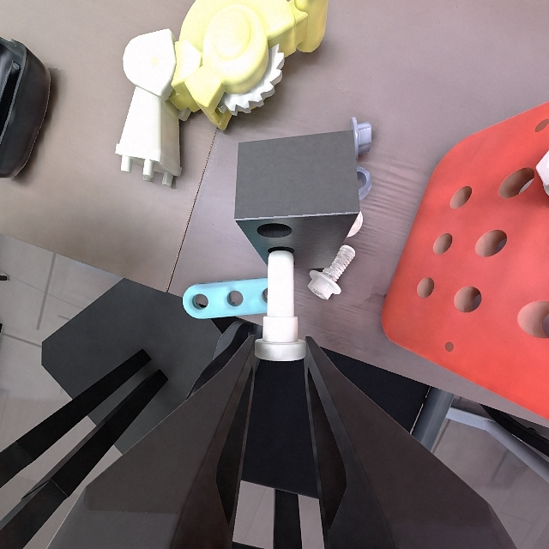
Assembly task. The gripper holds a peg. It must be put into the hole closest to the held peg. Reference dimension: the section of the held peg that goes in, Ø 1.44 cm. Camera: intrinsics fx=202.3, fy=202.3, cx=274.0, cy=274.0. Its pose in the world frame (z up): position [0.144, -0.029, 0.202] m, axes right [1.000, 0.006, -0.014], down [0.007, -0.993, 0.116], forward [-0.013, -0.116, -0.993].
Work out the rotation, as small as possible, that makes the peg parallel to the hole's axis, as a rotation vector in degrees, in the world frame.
[-1, 0, 0]
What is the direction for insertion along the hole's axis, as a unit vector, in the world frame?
[0.00, 0.95, -0.32]
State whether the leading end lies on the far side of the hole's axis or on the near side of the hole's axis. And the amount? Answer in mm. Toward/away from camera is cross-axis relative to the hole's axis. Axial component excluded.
near side, 0.4 mm
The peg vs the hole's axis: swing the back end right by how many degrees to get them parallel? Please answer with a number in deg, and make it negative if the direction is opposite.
0
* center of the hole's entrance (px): (281, 251)
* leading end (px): (280, 253)
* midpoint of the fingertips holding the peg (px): (280, 344)
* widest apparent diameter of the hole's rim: 27 px
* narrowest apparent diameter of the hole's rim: 9 px
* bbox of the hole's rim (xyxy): [267, 246, 294, 255]
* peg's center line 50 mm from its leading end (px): (280, 344)
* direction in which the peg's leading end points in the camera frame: [0.01, -0.98, 0.19]
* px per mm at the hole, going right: 1.7
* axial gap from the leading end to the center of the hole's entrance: 1.4 mm
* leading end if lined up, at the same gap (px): (281, 253)
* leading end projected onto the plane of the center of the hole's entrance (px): (280, 250)
